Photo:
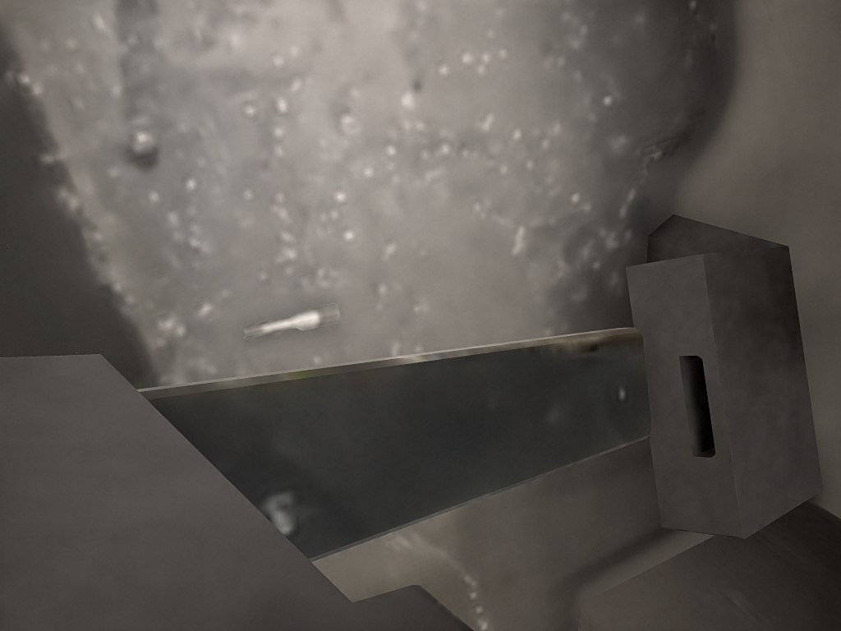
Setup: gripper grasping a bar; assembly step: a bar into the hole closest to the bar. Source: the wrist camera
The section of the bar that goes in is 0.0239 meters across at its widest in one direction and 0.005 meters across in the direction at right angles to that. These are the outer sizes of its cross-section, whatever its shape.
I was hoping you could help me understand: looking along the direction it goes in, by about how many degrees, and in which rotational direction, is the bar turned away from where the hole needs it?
2° clockwise

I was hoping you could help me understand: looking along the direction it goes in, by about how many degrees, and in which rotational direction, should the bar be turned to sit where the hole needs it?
2° counterclockwise

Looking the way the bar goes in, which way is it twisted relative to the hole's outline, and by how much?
Clockwise, 2°

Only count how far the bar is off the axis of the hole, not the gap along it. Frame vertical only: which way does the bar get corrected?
Toward the bottom

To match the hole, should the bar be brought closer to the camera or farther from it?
Farther

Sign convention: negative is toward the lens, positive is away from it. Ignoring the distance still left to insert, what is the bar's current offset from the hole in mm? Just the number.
-8.6

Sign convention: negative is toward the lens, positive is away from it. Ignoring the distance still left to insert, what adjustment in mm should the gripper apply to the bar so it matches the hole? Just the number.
8.6
